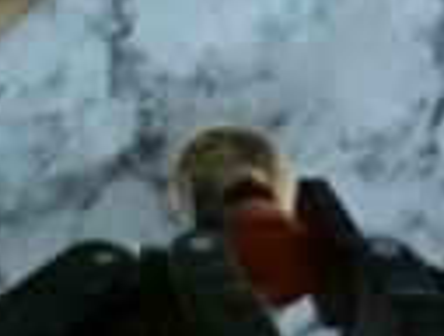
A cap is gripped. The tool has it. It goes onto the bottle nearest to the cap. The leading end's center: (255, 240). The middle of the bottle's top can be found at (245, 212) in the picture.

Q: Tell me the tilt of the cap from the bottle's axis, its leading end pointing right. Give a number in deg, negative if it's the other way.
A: -6
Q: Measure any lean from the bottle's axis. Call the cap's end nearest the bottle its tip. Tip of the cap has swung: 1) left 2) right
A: 1
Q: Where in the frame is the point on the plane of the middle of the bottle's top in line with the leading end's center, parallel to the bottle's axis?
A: (252, 233)
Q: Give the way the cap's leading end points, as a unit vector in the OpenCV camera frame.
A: [-0.05, -0.20, 0.98]
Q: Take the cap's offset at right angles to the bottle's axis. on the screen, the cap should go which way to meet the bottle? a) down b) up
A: b
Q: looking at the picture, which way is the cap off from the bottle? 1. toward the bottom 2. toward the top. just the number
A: 1
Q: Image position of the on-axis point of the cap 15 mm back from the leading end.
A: (267, 262)
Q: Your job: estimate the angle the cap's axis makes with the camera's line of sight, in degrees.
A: 22
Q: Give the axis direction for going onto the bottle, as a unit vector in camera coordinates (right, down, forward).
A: [0.05, -0.05, 1.00]
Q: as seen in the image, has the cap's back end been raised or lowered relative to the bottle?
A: it's been lowered.
